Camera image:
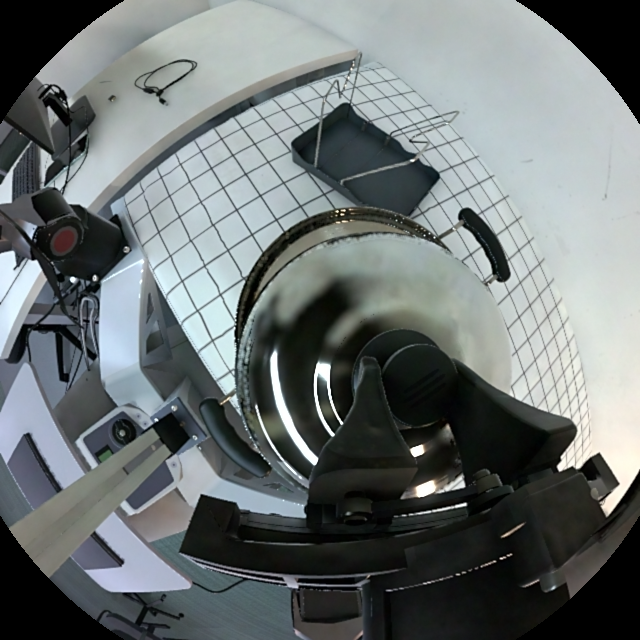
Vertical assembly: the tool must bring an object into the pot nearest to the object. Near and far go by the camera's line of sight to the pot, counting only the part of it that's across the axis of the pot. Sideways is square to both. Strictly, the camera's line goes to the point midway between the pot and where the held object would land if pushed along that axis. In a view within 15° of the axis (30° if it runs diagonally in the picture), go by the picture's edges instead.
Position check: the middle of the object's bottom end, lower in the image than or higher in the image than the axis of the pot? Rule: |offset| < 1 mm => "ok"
lower
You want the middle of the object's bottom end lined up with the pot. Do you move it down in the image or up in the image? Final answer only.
up
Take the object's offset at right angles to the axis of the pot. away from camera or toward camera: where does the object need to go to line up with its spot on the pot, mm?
toward camera, 11 mm
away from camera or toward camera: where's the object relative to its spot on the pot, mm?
away from camera, 11 mm
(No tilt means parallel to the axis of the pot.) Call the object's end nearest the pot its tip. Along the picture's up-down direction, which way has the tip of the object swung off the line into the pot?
Downward
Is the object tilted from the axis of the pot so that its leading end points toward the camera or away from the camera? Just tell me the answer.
away
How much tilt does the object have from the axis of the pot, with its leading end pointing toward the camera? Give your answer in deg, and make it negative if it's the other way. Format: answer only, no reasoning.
-7
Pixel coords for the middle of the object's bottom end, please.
[384, 374]
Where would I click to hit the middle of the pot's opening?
[371, 334]
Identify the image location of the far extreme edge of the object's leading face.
[497, 410]
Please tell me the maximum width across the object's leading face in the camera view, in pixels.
276 px
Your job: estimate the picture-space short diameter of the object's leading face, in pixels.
267 px
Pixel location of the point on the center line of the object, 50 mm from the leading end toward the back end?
[405, 381]
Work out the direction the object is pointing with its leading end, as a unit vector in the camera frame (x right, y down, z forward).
[0.02, 0.13, 0.99]
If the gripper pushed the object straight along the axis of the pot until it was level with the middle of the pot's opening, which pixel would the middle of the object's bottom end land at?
[372, 367]
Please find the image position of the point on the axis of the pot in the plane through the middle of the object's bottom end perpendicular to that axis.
[383, 336]
